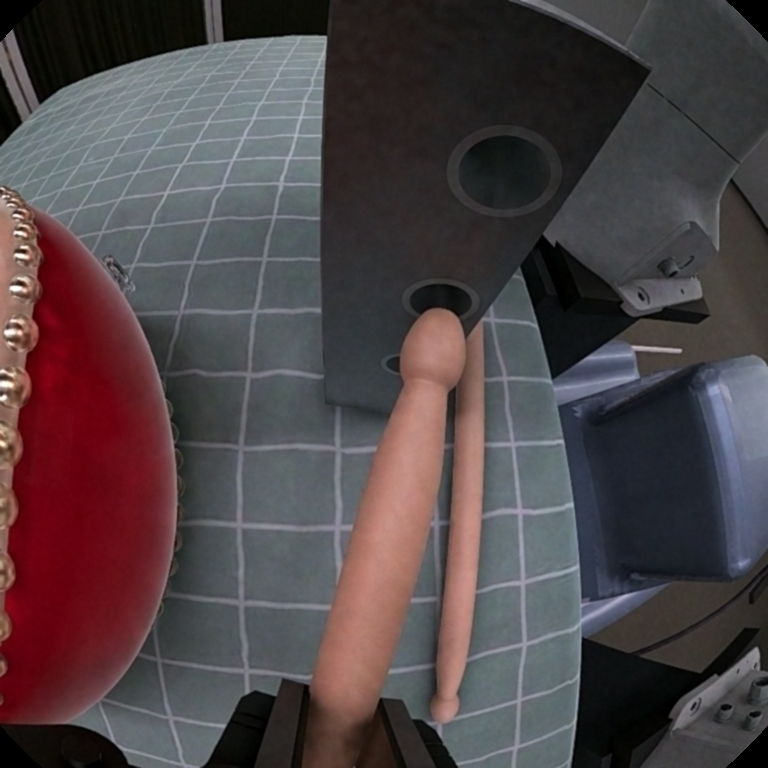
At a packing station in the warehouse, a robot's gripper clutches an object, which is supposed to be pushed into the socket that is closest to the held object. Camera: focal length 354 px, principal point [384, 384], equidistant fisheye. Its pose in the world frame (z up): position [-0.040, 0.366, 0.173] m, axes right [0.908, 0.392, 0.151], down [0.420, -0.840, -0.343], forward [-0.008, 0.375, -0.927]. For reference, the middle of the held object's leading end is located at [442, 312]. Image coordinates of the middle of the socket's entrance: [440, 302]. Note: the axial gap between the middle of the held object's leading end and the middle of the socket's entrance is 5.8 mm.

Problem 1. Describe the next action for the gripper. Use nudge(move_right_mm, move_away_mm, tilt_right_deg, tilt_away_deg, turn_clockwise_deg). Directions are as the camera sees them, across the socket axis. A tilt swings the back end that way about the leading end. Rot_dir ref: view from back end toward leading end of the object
nudge(-0.5, 4.3, 9, -3, 0)
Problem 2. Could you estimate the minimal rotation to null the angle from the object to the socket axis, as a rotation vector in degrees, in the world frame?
[-5, -2, 8]
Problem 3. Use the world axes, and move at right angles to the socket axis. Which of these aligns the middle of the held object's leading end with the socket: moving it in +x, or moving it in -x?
+x
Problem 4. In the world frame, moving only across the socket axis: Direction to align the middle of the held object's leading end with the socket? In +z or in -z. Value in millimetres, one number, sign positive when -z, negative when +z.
+4.3
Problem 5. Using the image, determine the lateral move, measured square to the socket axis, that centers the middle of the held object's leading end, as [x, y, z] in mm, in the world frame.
[0.7, 0.2, -4.3]
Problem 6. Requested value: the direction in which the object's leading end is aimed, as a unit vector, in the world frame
[-0.17, 0.98, 0.10]
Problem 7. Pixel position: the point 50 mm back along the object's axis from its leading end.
[389, 533]
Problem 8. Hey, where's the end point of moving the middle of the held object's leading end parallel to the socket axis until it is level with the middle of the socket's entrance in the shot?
[443, 292]
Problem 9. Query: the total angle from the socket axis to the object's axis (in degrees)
10°
